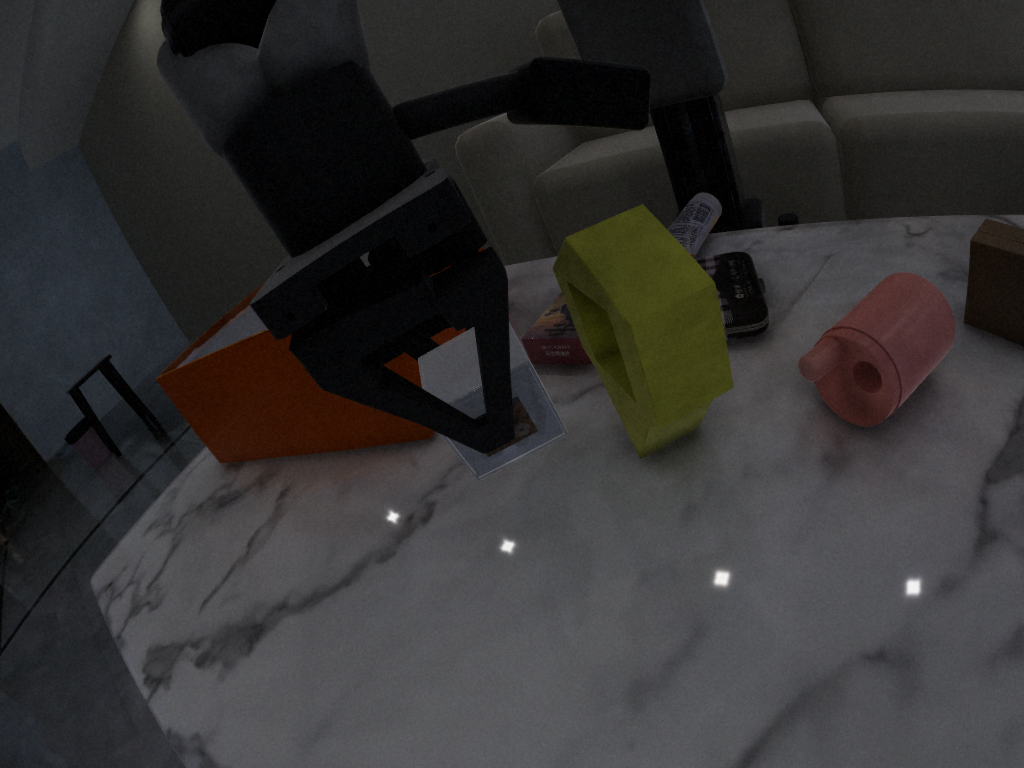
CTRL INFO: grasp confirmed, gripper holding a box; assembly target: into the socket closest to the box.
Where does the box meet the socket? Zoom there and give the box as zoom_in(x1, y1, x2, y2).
zoom_in(400, 190, 730, 520)
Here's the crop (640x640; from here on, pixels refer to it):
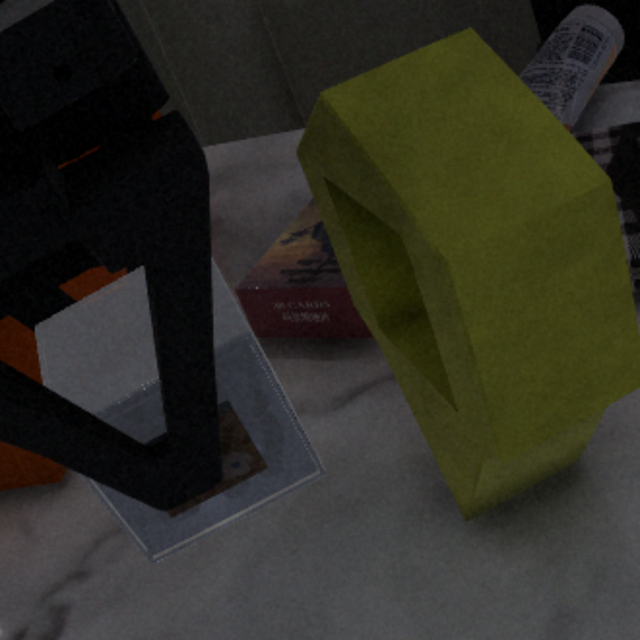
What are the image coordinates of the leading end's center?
(263, 351)
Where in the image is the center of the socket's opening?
(389, 289)
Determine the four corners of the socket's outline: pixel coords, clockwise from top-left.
(322, 175), (402, 235), (458, 413), (379, 329)
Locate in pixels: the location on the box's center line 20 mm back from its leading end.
(182, 394)
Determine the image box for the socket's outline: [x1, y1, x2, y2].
[322, 175, 458, 413]
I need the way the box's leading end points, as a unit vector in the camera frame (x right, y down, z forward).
[0.88, -0.47, -0.06]
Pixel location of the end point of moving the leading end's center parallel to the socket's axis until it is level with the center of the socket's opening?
(389, 289)
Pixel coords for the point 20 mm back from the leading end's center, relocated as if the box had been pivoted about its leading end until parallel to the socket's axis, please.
(180, 392)
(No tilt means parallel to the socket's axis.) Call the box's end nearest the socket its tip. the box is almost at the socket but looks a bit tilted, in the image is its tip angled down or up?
its tip is angled up.
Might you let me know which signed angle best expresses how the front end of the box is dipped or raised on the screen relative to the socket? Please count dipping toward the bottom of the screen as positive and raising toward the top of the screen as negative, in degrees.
-1.6°
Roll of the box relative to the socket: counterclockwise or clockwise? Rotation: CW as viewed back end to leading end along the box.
Clockwise
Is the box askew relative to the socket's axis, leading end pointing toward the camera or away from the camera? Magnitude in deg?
4.9° toward
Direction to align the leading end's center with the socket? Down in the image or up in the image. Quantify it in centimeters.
0.00 cm
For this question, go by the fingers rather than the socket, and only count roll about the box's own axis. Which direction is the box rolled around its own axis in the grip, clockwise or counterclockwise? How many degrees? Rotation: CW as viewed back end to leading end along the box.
4.2° clockwise
